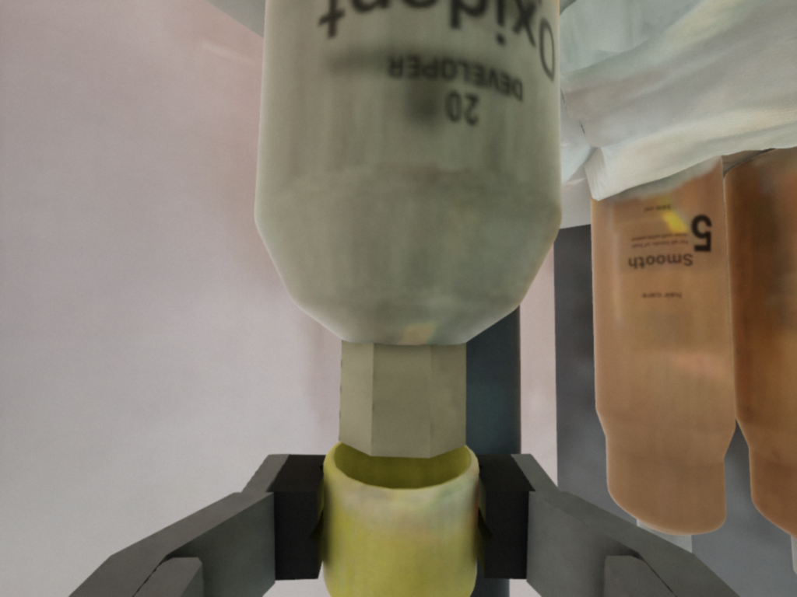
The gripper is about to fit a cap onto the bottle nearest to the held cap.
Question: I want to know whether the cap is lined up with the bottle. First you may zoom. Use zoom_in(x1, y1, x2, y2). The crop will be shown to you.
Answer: zoom_in(310, 347, 560, 597)
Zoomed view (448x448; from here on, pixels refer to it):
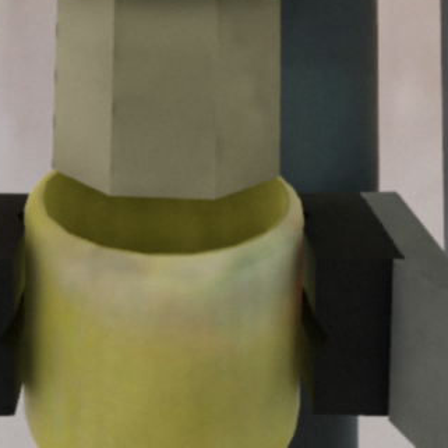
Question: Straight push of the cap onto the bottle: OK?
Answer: Not yet. Swing the cap's tail end 4° toward the camera, pivoting on its leading end. Then slide it straight on.
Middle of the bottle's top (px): [166, 157]
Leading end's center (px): [163, 189]
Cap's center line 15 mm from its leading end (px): [162, 309]
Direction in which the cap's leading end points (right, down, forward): [0.01, -1.00, 0.00]
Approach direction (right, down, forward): [0.02, -1.00, 0.07]
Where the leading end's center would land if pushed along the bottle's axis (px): [164, 158]
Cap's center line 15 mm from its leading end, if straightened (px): [162, 315]
